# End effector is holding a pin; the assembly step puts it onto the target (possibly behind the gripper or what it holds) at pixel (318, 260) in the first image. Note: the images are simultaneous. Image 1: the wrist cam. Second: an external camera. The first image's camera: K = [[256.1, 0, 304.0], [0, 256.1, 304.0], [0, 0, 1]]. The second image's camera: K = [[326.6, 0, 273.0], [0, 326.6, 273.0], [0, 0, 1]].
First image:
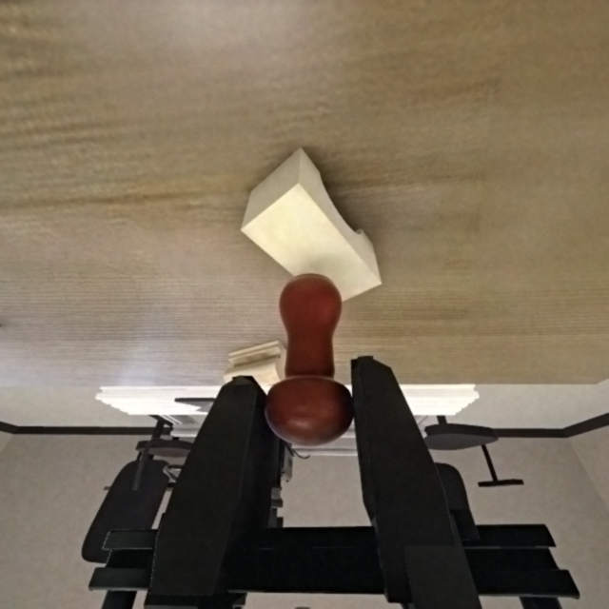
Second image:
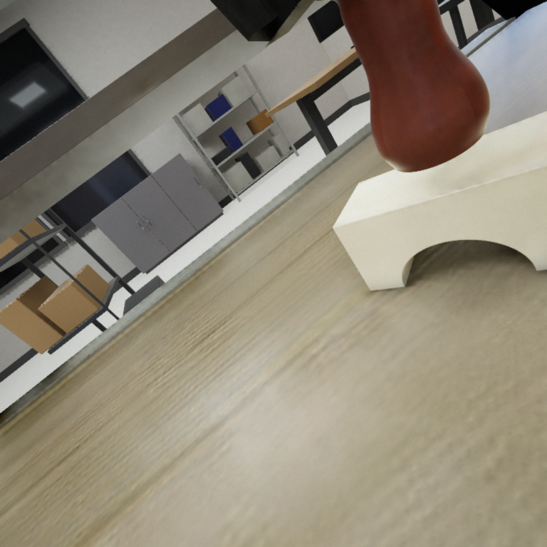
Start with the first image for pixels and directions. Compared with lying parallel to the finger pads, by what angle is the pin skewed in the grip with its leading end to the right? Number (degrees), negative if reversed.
3
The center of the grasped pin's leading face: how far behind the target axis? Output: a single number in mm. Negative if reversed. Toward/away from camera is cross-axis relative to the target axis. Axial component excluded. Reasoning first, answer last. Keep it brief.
The first image: leading end at [310, 289], target at [318, 260]
The second image: leading end at [436, 147], target at [435, 172]
Let g be the gap along the axis, d the offset away from the first image's camera, and s the offset to the right in the first image
s ≈ -3.2 mm
In the first image it looks 12.4 mm out along the axis: 0.66 g + 0.75 d + 0.02 s = 12.4
In the second image it looks 5.6 mm out along the axis: 0.92 g - 0.31 d + 0.23 s = 5.6
Solving: g = 9.6 mm, d = 8.1 mm
Answer: 8.1
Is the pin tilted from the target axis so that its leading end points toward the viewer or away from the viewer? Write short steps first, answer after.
If it were straight, the pin would be seen about 48° from end-on
It's seen about 51° from end-on
Its rear end leans 51 - 48 = 3° away from the viewer, so its leading end points toward the viewer
Answer: toward
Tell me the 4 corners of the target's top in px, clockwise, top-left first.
[239, 230], [298, 182], [382, 284], [330, 308]
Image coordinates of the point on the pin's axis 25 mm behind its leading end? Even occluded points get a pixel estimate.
[309, 343]
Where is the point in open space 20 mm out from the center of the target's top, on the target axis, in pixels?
[318, 296]
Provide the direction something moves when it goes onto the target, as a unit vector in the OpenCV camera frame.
[0.02, -0.78, 0.62]
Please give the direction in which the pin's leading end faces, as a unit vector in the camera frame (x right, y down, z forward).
[0.02, -0.82, 0.58]
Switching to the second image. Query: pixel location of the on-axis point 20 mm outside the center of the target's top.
[409, 107]
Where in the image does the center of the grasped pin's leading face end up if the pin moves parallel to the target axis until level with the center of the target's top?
[449, 179]
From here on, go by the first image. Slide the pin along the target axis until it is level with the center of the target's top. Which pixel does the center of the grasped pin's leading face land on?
[310, 273]
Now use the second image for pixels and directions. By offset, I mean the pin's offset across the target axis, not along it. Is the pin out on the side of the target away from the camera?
No
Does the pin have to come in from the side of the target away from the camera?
No
